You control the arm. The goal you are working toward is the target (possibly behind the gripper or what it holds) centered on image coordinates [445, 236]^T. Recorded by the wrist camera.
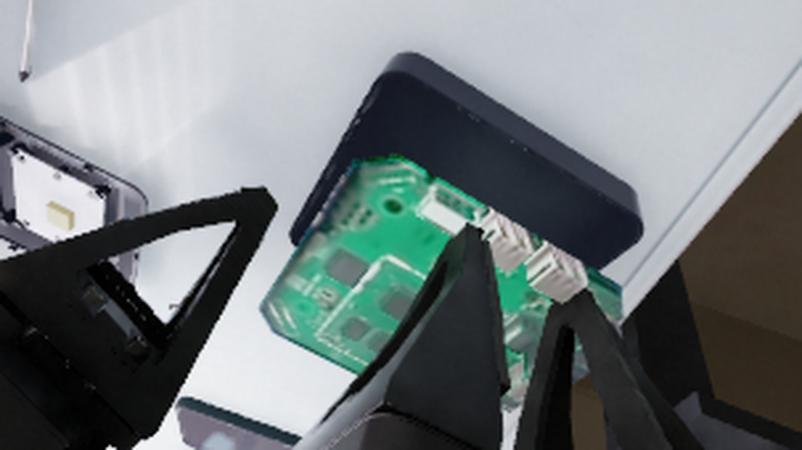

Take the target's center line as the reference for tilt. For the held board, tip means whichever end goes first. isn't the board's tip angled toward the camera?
no

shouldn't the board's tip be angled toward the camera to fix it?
yes

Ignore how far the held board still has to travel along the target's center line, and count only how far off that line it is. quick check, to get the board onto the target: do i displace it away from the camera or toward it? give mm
toward the camera, 7.4 mm

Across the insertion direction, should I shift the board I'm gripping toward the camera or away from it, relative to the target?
I should shift it toward the camera.

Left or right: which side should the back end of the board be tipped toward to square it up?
Left
